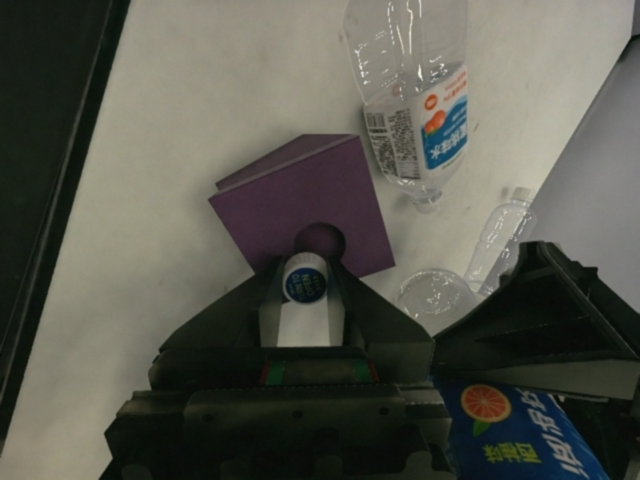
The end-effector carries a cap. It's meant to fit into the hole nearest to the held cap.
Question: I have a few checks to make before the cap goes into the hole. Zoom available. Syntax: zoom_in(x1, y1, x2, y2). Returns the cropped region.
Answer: zoom_in(230, 210, 400, 380)
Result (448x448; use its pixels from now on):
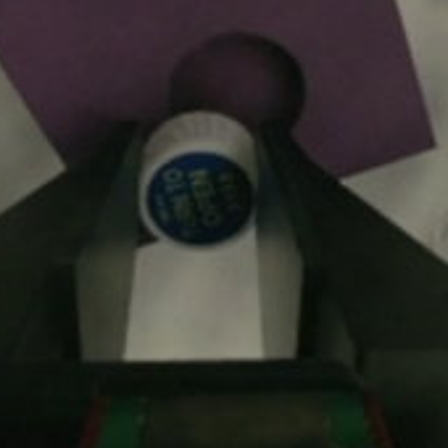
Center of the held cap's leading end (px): x=201, y=166
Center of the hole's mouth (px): x=236, y=97
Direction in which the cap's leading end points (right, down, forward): [-0.05, -0.35, 0.93]
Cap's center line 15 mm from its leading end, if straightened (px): x=200, y=203
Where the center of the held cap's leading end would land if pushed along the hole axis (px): x=201, y=156

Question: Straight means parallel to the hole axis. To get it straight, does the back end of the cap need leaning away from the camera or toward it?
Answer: Away from the camera

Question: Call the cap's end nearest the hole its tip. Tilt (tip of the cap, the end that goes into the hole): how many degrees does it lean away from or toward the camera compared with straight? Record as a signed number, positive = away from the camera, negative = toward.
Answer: 6°

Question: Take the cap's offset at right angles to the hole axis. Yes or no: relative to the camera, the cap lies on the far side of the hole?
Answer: Yes

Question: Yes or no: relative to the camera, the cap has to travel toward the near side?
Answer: Yes

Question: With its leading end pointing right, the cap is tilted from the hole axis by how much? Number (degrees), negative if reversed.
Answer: 0
